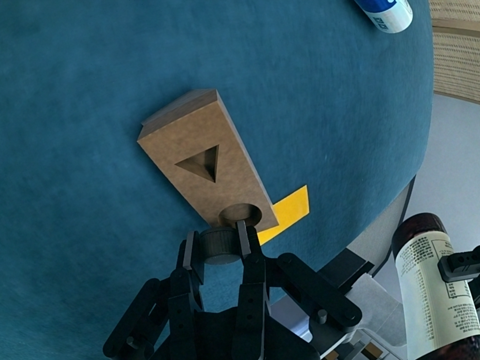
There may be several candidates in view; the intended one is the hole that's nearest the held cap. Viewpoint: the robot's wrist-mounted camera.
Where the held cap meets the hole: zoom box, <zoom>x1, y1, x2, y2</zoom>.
<zoom>120, 150, 270, 300</zoom>
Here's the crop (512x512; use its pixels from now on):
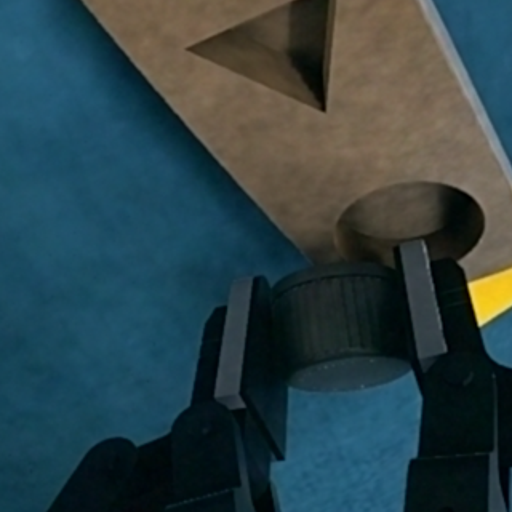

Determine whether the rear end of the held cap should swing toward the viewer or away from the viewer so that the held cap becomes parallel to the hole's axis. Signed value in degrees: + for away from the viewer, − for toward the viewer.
-11

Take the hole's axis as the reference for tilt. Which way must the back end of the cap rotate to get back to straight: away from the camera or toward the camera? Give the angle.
Toward the camera, 11°

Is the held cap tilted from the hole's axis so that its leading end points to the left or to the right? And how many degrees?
Left, 2 deg

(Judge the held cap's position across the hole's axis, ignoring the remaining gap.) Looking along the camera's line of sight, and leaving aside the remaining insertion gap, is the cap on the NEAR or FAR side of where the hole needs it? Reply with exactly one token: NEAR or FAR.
FAR

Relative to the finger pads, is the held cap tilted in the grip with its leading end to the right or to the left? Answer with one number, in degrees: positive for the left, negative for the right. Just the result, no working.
-1
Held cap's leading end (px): (337, 290)
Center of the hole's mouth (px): (410, 233)
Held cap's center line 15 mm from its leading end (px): (346, 354)
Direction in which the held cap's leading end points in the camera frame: [-0.17, -0.80, 0.57]
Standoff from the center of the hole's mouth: 12.2 mm
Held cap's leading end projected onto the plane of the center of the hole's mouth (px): (333, 245)
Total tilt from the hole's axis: 11 deg
